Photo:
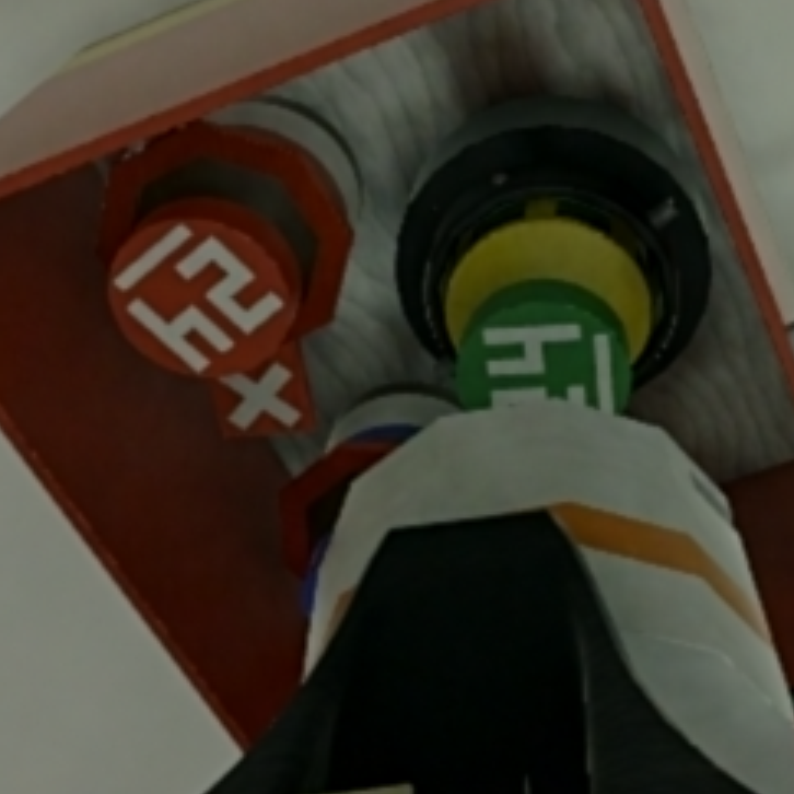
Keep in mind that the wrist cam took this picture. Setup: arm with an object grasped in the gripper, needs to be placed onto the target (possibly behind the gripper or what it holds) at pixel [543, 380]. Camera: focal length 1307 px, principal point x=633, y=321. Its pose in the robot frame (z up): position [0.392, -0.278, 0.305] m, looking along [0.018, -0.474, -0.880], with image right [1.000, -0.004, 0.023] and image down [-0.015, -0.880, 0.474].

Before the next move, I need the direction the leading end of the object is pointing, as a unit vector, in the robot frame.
[-0.10, -0.01, -1.00]

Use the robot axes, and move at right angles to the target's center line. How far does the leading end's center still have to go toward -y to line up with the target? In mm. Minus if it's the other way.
-4

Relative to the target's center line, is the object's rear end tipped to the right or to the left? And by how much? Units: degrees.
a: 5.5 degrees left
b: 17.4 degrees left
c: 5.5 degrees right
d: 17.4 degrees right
c

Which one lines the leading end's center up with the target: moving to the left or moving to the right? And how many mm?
Left, 1 mm

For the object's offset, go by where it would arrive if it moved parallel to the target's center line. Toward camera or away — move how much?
4 mm toward the camera.

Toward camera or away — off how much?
4 mm away from the camera.
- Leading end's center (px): x=533, y=576
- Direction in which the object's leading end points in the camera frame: [-0.12, -0.46, 0.88]
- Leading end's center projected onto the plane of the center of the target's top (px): x=545, y=398
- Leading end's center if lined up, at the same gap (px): x=530, y=554
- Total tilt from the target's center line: 5.7 degrees
